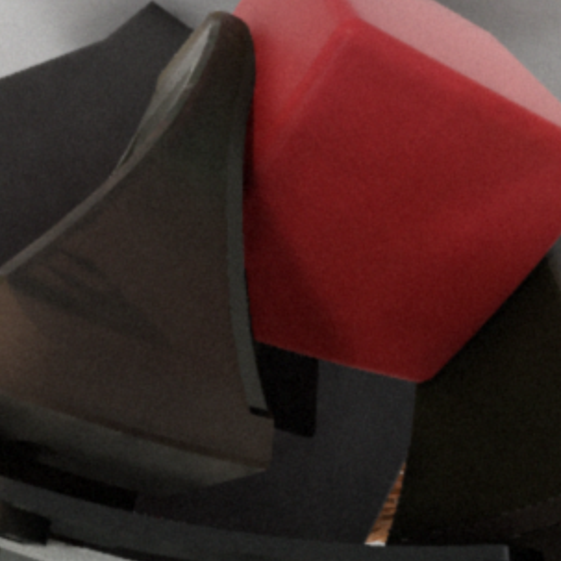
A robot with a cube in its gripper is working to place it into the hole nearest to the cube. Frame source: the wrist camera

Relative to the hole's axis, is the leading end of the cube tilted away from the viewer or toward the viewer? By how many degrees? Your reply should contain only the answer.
Toward, 8°
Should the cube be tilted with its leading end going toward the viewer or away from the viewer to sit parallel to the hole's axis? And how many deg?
Away, 8°
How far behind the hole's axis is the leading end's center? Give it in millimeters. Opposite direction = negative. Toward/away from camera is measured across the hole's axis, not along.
-2
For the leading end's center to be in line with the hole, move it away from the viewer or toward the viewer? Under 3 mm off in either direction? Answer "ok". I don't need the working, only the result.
ok
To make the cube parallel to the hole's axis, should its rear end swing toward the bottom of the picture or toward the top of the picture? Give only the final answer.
Down
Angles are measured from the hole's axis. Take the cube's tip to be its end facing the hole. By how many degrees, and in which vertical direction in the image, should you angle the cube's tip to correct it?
17° up
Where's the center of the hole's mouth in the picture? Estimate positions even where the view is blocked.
[222, 286]
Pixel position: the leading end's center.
[280, 256]
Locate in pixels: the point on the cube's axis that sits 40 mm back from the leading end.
[413, 80]
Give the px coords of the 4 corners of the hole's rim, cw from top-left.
[140, 131], [322, 237], [315, 440], [75, 349]
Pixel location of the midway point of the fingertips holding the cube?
[350, 120]
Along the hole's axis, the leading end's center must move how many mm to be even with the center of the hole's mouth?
19 mm
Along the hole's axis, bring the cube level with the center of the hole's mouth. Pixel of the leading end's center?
[216, 292]
